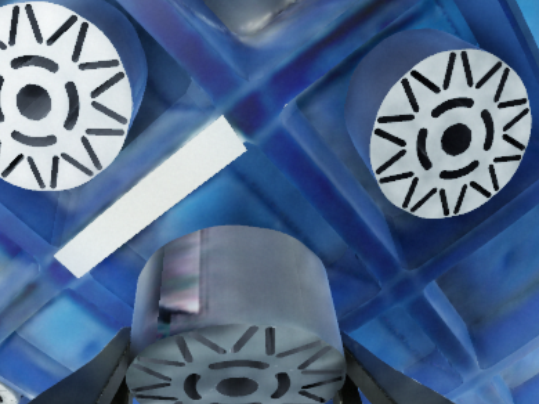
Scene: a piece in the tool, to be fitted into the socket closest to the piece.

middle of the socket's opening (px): (240, 283)
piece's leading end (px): (232, 295)
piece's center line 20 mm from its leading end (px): (234, 337)
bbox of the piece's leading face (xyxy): [137, 225, 326, 347]
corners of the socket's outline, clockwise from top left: (85, 272), (250, 137), (387, 288), (234, 379)
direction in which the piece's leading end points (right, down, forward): [-0.04, -0.63, 0.77]
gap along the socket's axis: 29 mm
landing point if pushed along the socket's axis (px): (230, 250)
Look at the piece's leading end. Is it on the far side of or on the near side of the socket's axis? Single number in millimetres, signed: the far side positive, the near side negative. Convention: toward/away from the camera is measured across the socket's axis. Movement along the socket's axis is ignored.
-20
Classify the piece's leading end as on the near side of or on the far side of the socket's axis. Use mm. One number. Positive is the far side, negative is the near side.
-20
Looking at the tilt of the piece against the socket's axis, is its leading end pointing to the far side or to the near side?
near side
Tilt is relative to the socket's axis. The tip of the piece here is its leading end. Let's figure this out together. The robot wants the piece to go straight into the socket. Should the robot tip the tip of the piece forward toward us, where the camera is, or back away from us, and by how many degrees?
Back away from us, 8 degrees.
